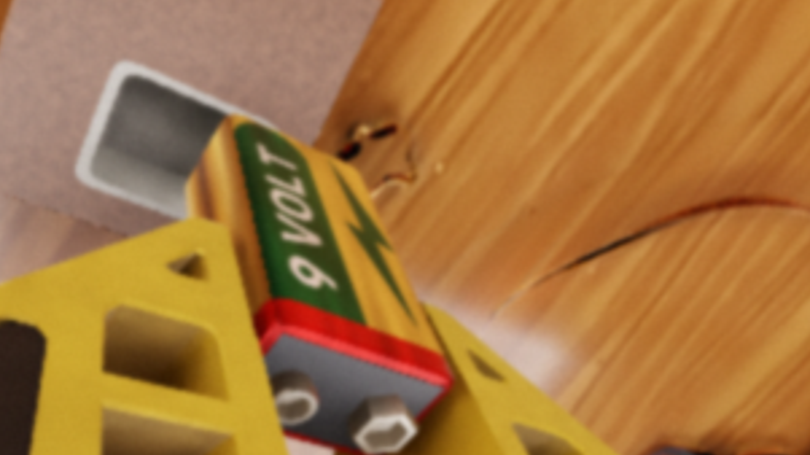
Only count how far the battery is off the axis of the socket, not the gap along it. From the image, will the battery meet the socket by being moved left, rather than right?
Yes

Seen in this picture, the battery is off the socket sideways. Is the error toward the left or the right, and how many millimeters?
Toward the right, 10.6 mm

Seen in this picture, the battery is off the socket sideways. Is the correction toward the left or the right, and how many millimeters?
Toward the left, 10.6 mm

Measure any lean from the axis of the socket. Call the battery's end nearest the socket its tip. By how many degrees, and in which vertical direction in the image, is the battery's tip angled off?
13.4° up

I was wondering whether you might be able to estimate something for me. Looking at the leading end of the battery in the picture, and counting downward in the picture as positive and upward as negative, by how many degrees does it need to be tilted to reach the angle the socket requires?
+13.4°

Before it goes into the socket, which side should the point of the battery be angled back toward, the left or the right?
It should be angled back toward the left.

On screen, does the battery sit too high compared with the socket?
Yes

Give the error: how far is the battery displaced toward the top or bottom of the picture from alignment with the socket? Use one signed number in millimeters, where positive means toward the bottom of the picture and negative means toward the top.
-1.5 mm
